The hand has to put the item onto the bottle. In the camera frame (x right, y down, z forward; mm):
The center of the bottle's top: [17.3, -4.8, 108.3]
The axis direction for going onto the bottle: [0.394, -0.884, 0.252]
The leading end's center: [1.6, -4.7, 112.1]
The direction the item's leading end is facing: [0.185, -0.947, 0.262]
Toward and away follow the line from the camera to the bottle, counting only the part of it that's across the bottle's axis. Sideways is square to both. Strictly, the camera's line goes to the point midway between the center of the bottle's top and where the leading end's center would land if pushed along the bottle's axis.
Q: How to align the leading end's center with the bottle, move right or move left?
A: Right
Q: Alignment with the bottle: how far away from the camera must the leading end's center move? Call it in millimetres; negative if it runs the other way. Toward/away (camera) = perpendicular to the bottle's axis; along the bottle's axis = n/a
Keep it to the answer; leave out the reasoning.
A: -4.4
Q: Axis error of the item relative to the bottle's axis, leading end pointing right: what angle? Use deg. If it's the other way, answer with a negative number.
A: -13
